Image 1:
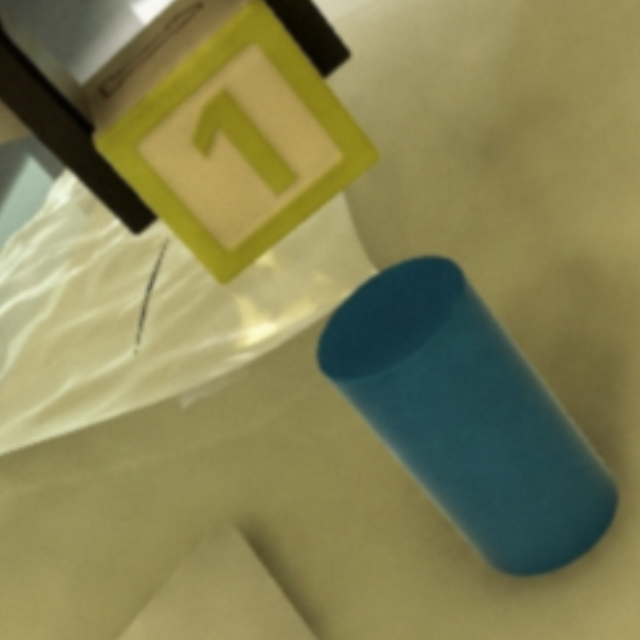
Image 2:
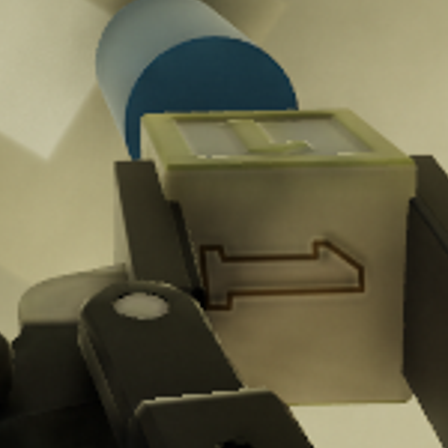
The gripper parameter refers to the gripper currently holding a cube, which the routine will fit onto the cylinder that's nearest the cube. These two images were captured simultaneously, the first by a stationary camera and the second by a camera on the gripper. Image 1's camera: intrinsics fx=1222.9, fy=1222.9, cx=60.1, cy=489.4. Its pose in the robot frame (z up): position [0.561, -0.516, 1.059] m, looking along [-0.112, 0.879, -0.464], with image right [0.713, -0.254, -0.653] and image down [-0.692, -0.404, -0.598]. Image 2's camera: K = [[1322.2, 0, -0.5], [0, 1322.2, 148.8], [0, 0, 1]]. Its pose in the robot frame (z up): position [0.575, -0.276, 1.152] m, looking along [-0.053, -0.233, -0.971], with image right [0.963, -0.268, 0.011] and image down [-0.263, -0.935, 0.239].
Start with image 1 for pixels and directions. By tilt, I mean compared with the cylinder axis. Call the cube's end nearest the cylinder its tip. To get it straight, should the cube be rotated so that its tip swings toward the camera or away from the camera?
Away from the camera
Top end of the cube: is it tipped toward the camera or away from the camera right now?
away
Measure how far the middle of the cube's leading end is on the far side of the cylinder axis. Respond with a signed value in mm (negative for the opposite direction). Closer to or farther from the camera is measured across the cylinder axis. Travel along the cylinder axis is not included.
-6
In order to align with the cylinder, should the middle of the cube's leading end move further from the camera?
yes
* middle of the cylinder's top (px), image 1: (385, 316)
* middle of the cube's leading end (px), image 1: (279, 192)
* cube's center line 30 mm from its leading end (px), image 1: (158, 46)
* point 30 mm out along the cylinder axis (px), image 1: (287, 193)
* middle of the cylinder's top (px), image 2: (212, 123)
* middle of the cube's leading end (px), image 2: (247, 216)
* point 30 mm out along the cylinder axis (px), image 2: (247, 170)
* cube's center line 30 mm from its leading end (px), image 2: (292, 283)
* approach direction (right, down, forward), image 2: [-0.01, -0.24, 0.97]
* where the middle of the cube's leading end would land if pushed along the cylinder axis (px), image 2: (207, 157)
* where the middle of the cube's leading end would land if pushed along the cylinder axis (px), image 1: (392, 333)
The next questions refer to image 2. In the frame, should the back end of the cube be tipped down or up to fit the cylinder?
down
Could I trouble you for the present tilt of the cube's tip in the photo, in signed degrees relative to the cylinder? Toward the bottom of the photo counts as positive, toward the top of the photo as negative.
+2°
